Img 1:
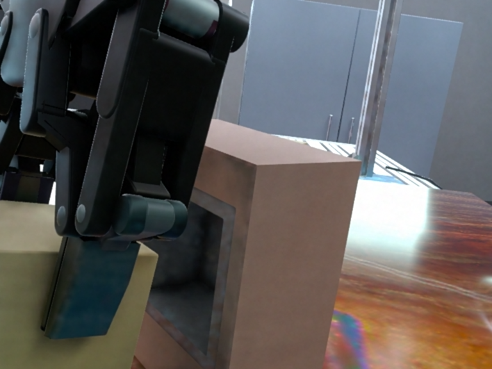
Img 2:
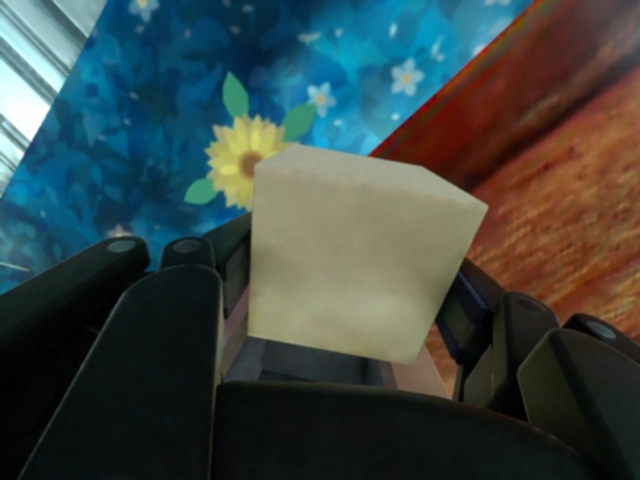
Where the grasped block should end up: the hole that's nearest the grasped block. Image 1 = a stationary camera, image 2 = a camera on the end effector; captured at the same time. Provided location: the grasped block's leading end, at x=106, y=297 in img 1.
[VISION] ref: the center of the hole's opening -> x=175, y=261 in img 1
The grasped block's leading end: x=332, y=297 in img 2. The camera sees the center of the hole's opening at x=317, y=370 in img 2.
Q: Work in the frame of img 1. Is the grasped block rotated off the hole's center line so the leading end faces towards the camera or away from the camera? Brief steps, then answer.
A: Leading end at x=106, y=297
30 mm back along its center line: x=30, y=300
If it were straight, that would be at x=28, y=313
The difference has a component of 2.2 px towards the camera
At about 0.71 px/mm, that's 2.2 / 0.71 = 3.1 mm
Its rear end leans asin(3.1 / 30) = 6° that way, so its leading end points away from the camera
=> Away
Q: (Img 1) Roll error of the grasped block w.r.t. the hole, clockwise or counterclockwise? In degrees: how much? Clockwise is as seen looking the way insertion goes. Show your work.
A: Across its leading end, its midline runs from x=90, y=363 to x=122, y=228
Matched to the hole, that would run from x=89, y=362 to x=123, y=229
So it's rolled about 1° counterclockwise
=> 1 degree counterclockwise
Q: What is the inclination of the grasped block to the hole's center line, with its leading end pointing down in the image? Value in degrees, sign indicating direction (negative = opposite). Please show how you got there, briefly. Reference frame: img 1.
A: Leading end at x=106, y=297
30 mm back along its center line: x=30, y=300
If it were straight, that would be at x=28, y=313
The difference has a component of 12.6 px up in the image
At about 2.75 px/mm, that's 12.6 / 2.75 = 4.6 mm
Its rear end leans asin(4.6 / 30) = 9° that way, so its leading end points down in the image
=> +9
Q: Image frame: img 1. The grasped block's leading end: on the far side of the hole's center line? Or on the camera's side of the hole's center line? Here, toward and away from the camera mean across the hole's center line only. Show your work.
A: Img 1: leading end at x=106, y=297, hole at x=175, y=261
Img 2: leading end at x=332, y=297, hole at x=317, y=370
Let g be the gap along the axis, d the offset away from img 1's camera, and s the offset downward in img 1
s ≈ 9.4 mm
In img 1 it looks 30.1 mm out along the axis: 0.87 g + 0.5 d - 0.01 s = 30.1
In img 2 it looks -0.4 mm across the axis (right is positive): 0.83 d - 0.56 s = -0.4
Solving: g = 31.3 mm, d = 5.9 mm
=> Far side
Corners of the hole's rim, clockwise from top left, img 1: x=148, y=177, x=223, y=218, x=206, y=356, x=139, y=292
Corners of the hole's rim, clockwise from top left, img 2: x=269, y=318, x=374, y=341, x=398, y=460, x=221, y=419
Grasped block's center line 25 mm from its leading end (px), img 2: x=343, y=251
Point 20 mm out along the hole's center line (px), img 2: x=325, y=333
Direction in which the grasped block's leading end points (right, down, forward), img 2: [-0.16, 0.88, 0.44]
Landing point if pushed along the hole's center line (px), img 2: x=320, y=353
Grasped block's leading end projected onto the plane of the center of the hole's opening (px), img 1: x=172, y=283
